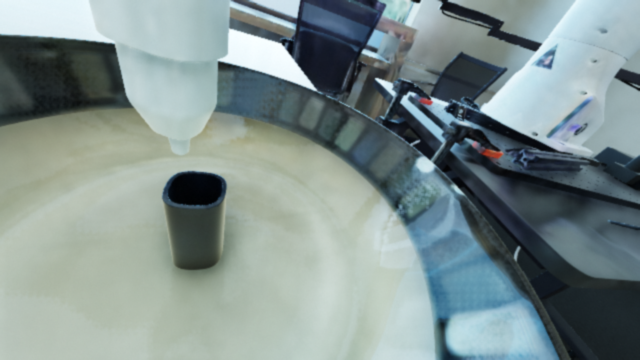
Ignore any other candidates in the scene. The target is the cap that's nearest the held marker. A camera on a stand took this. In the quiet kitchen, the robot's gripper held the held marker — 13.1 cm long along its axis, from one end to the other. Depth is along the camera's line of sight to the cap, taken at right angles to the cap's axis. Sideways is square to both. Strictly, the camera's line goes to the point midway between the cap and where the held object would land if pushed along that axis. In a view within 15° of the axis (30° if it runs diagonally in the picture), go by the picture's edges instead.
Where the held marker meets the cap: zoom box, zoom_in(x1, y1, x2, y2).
zoom_in(10, 0, 350, 340)
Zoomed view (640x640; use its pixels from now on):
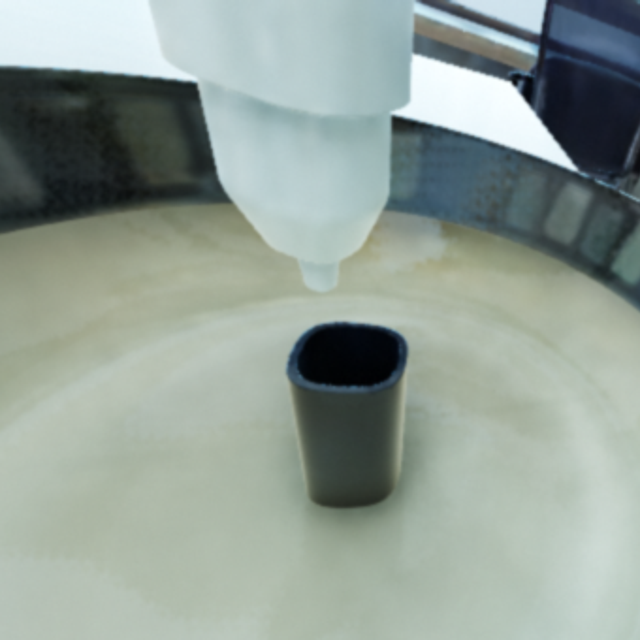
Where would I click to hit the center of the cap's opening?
[351, 355]
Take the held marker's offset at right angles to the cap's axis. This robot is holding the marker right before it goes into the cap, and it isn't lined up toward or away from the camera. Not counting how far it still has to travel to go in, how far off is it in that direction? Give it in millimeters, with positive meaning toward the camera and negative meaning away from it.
+6.1 mm
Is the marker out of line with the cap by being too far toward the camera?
Yes
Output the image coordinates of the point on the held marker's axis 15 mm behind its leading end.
[311, 179]
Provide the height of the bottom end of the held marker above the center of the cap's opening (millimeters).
18.2
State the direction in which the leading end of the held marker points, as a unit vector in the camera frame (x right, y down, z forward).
[-0.29, 0.75, 0.60]
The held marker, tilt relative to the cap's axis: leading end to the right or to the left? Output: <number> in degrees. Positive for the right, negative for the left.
+1
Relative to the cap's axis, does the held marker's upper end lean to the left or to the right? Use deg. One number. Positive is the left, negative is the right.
+1
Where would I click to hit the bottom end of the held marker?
[321, 288]
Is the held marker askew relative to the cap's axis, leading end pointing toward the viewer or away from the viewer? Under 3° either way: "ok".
ok
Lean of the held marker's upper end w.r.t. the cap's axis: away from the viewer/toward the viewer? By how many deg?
1° toward
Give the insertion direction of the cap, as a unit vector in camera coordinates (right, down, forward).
[-0.30, 0.75, 0.59]
